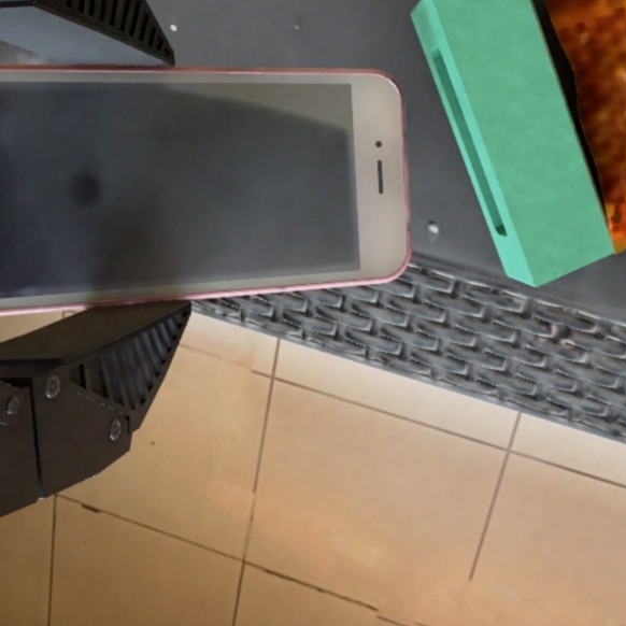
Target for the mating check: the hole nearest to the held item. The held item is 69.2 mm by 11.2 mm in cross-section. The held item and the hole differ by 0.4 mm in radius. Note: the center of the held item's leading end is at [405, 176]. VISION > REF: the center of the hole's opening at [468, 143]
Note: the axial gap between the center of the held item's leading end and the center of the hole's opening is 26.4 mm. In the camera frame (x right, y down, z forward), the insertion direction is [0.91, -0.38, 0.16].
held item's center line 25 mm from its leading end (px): [331, 179]
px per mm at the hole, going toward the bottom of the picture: 2.9
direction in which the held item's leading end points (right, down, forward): [0.96, -0.06, 0.29]
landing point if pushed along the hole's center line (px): [476, 148]
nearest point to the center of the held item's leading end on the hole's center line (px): [399, 171]
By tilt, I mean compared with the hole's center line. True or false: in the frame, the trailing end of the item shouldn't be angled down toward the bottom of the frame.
False
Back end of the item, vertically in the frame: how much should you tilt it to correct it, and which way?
19°, down
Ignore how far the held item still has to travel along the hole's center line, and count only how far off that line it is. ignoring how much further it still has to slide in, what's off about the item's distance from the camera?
it's too close
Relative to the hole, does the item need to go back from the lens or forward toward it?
Back from the lens, 6.8 mm.
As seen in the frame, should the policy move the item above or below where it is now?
Above
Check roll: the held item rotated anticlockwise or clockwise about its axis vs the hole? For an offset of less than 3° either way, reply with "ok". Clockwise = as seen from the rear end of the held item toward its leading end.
ok
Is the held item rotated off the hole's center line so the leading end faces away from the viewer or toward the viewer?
away
